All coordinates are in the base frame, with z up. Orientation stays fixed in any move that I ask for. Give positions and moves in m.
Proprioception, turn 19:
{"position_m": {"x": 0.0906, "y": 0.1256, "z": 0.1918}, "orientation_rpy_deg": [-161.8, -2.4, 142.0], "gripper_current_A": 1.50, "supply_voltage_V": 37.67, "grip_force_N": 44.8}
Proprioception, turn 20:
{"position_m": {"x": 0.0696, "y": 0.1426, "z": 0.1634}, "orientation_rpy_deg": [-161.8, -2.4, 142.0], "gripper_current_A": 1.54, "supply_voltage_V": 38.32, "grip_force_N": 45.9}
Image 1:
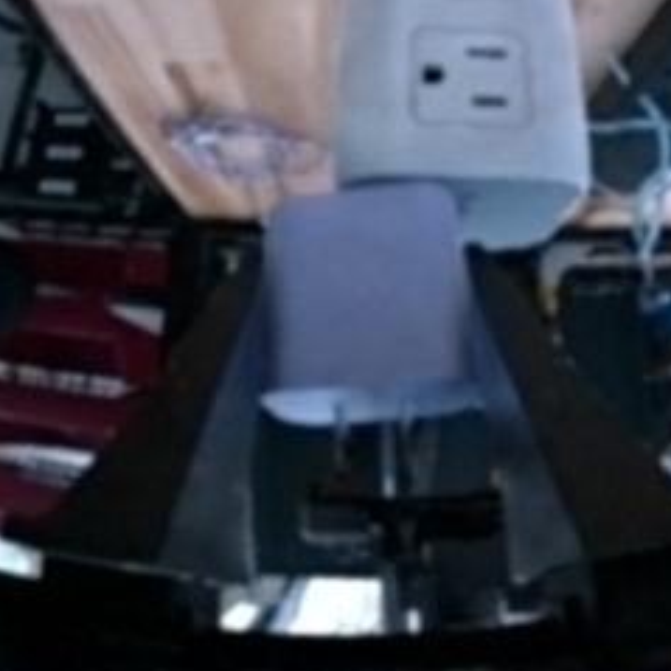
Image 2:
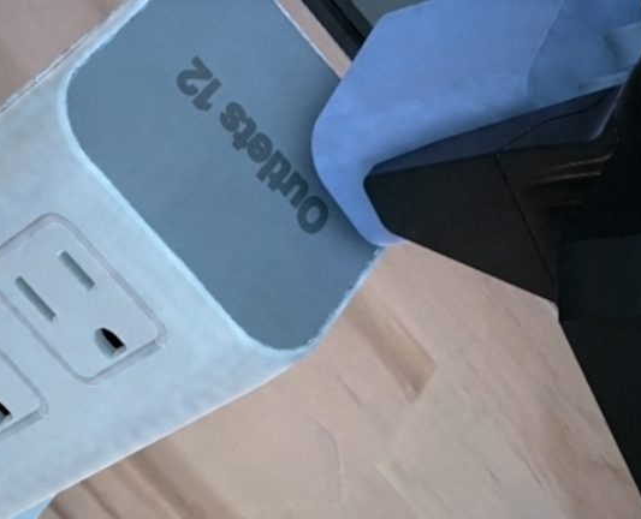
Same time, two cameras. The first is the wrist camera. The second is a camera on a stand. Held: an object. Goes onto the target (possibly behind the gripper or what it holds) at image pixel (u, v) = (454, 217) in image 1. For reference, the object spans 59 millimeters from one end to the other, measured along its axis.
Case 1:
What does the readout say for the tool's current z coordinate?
0.1634
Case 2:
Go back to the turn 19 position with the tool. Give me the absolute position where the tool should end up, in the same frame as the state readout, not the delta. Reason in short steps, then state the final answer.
Now at {"x": 0.0696, "y": 0.1426, "z": 0.1634}
Move by {"x": 0.0210, "y": -0.0170, "z": 0.0284}
x: 0.0696 + 0.0210 = 0.0906
y: 0.1426 - 0.0170 = 0.1256
z: 0.1634 + 0.0284 = 0.1918
Answer: {"x": 0.0906, "y": 0.1256, "z": 0.1918}
